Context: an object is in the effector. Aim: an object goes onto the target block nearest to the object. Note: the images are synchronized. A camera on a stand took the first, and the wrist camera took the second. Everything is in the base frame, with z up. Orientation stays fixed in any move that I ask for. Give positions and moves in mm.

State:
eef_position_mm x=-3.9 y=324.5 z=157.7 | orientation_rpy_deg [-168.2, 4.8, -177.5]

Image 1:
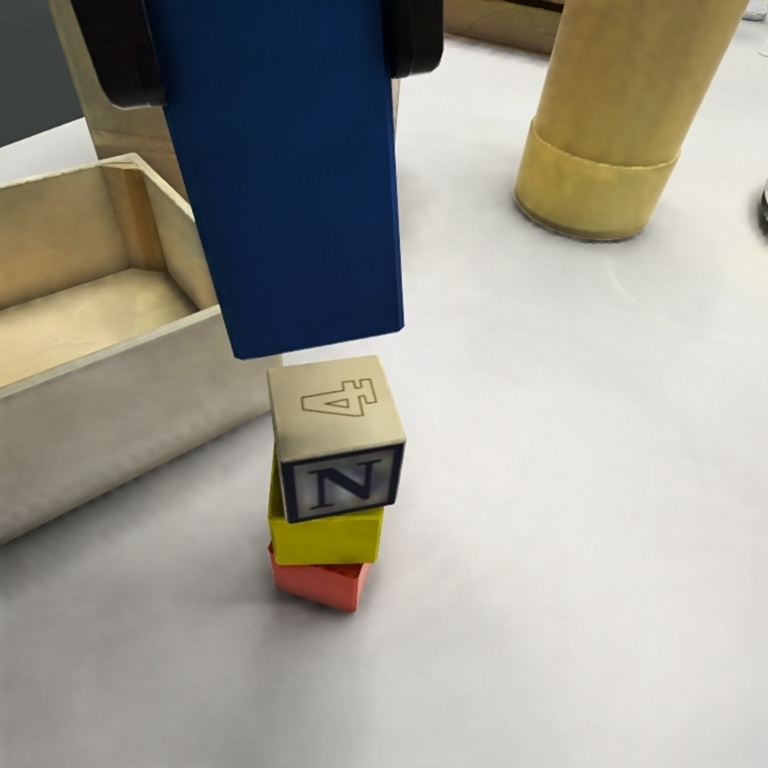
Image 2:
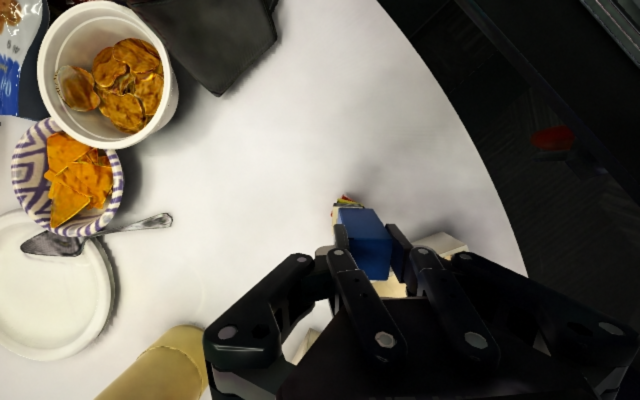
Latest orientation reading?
[-168.2, 4.8, -177.5]
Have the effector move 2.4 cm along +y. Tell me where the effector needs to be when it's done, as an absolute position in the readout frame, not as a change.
x=-3.9 y=348.5 z=157.7
